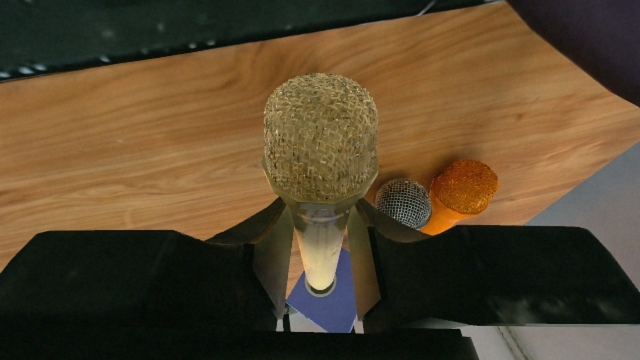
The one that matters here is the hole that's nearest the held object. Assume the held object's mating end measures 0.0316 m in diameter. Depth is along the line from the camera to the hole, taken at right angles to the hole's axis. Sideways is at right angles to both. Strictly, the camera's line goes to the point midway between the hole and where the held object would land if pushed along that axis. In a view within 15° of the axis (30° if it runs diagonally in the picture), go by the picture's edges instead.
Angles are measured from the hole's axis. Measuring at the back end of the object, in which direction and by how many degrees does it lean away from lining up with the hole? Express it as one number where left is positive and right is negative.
-6°
